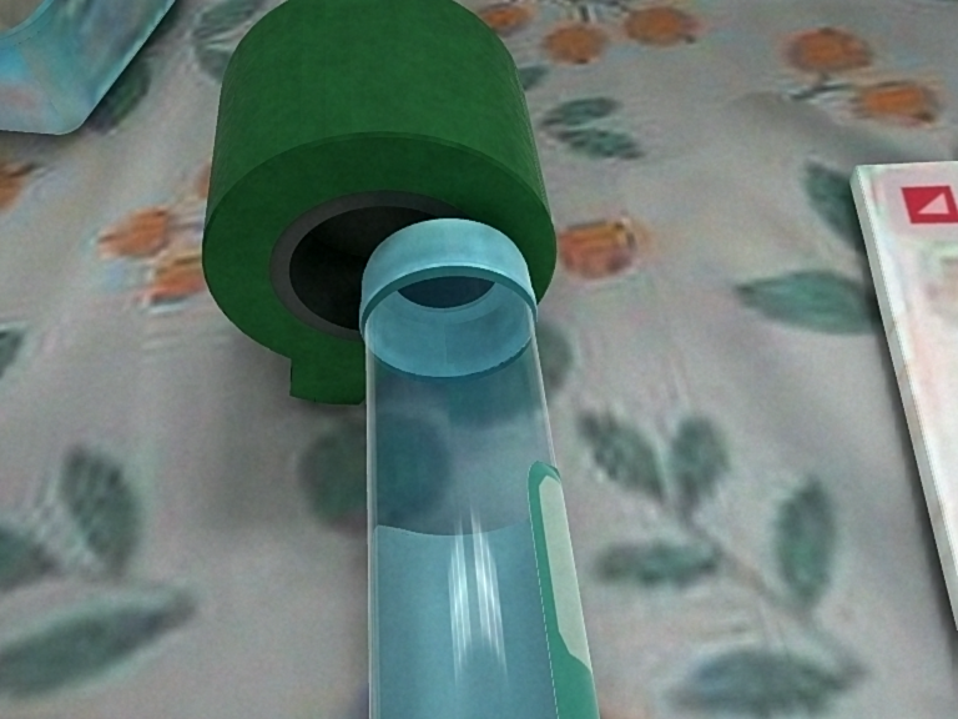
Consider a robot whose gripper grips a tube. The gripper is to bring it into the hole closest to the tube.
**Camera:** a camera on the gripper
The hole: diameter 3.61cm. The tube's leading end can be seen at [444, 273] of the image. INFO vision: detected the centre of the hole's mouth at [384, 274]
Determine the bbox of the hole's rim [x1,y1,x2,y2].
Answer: [289, 206, 476, 332]
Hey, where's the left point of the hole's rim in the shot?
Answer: [290, 281]
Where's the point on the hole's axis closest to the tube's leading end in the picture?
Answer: [385, 290]
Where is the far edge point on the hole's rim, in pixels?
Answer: [391, 332]
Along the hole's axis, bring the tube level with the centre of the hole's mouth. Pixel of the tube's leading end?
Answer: [443, 257]
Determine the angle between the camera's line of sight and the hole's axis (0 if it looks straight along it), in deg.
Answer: 48°
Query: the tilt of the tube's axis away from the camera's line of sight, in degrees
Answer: 47°
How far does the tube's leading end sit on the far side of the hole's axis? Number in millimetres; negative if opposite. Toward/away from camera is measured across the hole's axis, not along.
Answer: -3.8
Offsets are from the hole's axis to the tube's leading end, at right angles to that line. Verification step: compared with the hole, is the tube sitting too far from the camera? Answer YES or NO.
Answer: NO
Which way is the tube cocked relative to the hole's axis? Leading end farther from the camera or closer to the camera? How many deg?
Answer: farther, 1°
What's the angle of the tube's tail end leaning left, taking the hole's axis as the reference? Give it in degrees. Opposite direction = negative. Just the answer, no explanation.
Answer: +1
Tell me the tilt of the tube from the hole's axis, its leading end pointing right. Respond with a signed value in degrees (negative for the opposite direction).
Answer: +1
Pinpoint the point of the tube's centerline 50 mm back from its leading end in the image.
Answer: [465, 513]
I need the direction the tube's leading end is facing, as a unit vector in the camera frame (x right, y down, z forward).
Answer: [-0.09, -0.80, 0.60]
